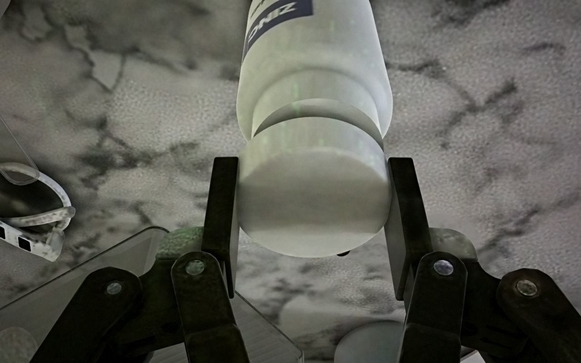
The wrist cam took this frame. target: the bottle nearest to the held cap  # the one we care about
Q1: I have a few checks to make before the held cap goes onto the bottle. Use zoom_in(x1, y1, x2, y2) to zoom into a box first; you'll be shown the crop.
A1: zoom_in(150, 10, 430, 290)
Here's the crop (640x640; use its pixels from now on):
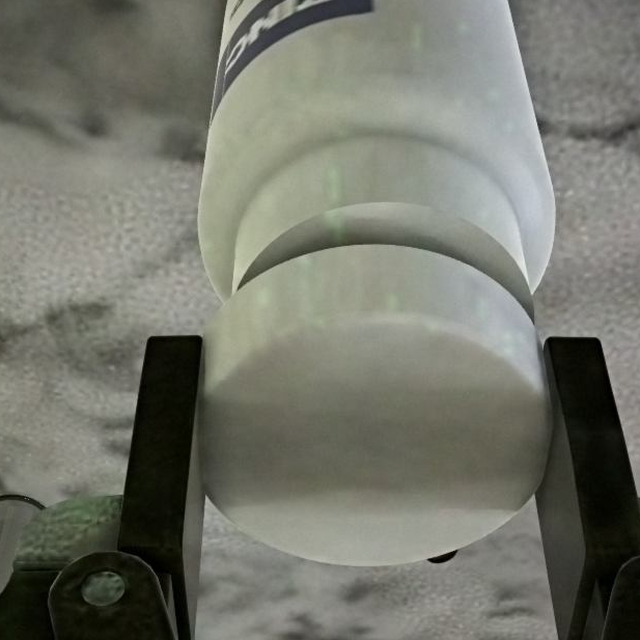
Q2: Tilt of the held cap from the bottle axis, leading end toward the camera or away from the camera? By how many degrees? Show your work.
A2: Leading end at [368, 381]
10 mm back along its center line: [371, 434]
If it were straight, that would be at [371, 430]
The difference has a component of 4.4 px away from the camera
At about 5.84 px/mm, that's 4.4 / 5.84 = 0.8 mm
Its back end leans asin(0.8 / 10) = 5° that way, so its leading end points toward the camera
Final answer: toward, 5°
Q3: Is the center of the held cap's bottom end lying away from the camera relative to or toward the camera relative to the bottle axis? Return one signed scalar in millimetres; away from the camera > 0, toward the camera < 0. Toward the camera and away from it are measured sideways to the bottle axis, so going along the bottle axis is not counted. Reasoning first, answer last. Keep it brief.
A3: Leading end at [368, 381], bottle at [381, 332]
Gap along the axis ≈ 3.0 mm
Pushed straight on, it lands at [368, 367]
Its miss has a component of 34.2 px away from the camera
Scale that way ≈ 5.87 px/mm
Offset = 34.2 / 5.87 = 5.8 mm
Final answer: +5.8
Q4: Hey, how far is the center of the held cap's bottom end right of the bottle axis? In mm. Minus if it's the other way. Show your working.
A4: Leading end at [368, 381], bottle at [381, 332]
Gap along the axis ≈ 3.0 mm
Pushed straight on, it lands at [368, 367]
Its miss has a component of 15.3 px left
Scale that way ≈ 7.43 px/mm
Offset = 15.3 / 7.43 = 2.1 mm
Final answer: -2.1
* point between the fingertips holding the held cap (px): [368, 379]
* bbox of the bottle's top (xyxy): [230, 202, 535, 445]
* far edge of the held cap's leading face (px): [375, 498]
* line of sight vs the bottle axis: 37°
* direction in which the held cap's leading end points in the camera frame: [-0.01, -0.69, 0.72]
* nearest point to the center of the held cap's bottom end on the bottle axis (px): [382, 346]
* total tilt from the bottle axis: 4°
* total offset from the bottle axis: 6.2 mm
